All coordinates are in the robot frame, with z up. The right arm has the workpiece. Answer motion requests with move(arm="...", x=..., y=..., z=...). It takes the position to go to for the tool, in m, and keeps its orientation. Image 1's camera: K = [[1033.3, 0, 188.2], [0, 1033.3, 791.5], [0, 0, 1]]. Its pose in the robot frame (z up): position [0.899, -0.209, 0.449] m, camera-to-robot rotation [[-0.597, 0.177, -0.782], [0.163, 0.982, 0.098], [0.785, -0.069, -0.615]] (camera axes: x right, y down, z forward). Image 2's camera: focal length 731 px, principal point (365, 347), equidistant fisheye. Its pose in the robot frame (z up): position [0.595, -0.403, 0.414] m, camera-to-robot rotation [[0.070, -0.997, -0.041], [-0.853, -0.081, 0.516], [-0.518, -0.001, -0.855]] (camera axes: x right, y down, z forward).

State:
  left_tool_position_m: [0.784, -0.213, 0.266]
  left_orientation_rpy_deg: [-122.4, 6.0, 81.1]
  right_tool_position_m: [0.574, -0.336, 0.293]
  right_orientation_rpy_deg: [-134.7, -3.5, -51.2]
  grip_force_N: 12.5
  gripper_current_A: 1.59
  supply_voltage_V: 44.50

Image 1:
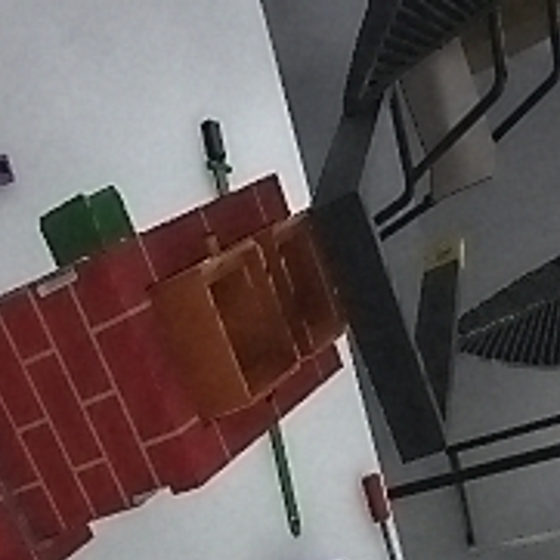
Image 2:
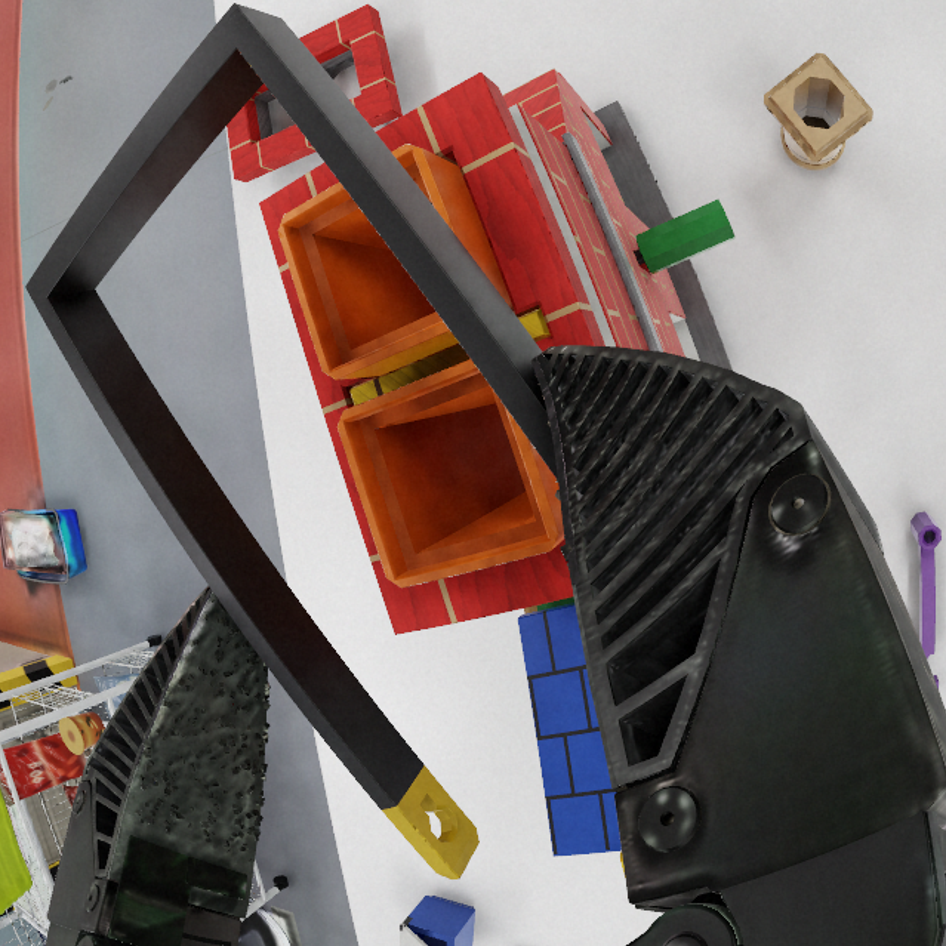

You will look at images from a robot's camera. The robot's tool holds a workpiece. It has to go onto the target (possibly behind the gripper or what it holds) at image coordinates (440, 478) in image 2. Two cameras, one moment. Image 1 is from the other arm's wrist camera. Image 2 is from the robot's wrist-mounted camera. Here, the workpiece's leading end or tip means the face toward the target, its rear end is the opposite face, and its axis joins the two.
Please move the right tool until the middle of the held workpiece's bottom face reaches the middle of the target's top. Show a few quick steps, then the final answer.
Now at [0.574, -0.336, 0.293]
Move by [-0.002, 0.002, -0.026]
x: 0.574 - 0.002 = 0.572
y: -0.336 + 0.002 = -0.334
z: 0.293 - 0.026 = 0.267
Answer: move(arm="right", x=0.572, y=-0.334, z=0.267)
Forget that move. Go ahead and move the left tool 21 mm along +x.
move(arm="left", x=0.805, y=-0.213, z=0.266)
